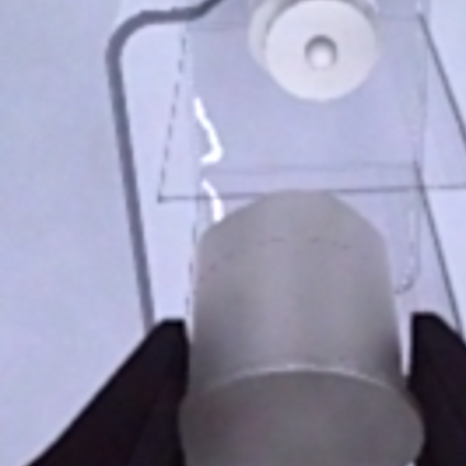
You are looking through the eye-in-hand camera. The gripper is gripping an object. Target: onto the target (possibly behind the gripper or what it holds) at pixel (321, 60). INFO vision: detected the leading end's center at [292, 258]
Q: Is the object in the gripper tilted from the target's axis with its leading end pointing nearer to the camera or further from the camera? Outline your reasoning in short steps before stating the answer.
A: If it were straight, the object would be seen about 36° from end-on
It's seen about 48° from end-on
Its rear end leans 48 - 36 = 12° further from the camera, so its leading end points nearer to the camera
Final answer: nearer

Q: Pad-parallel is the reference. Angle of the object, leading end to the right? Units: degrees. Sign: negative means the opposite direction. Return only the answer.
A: 0
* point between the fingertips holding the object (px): [299, 354]
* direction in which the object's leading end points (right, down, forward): [0.00, -0.70, 0.72]
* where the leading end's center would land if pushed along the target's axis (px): [283, 70]
